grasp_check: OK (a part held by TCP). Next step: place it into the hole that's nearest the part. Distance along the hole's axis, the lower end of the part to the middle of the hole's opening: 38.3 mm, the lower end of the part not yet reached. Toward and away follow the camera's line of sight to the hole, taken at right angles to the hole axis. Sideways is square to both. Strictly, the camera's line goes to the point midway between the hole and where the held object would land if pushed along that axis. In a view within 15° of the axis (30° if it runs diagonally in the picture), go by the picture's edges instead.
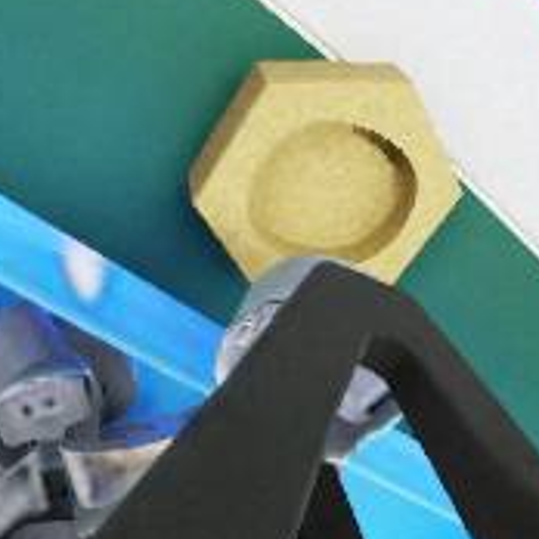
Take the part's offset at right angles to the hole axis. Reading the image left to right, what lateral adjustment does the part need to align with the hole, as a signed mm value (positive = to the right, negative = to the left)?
+9.3 mm
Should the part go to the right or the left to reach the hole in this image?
The right
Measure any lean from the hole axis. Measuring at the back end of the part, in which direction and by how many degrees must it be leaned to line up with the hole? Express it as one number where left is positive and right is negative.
-19°
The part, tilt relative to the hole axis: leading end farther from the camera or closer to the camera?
Farther
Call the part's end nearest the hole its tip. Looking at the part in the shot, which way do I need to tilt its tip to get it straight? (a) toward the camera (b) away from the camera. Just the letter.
a
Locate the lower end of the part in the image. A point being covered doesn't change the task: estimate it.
(330, 337)
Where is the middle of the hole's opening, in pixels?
(333, 198)
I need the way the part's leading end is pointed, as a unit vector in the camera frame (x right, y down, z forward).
[0.24, -0.54, 0.81]
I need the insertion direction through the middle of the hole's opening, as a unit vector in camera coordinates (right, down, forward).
[-0.16, -0.64, 0.75]
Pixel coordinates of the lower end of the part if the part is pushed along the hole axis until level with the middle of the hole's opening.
(286, 212)
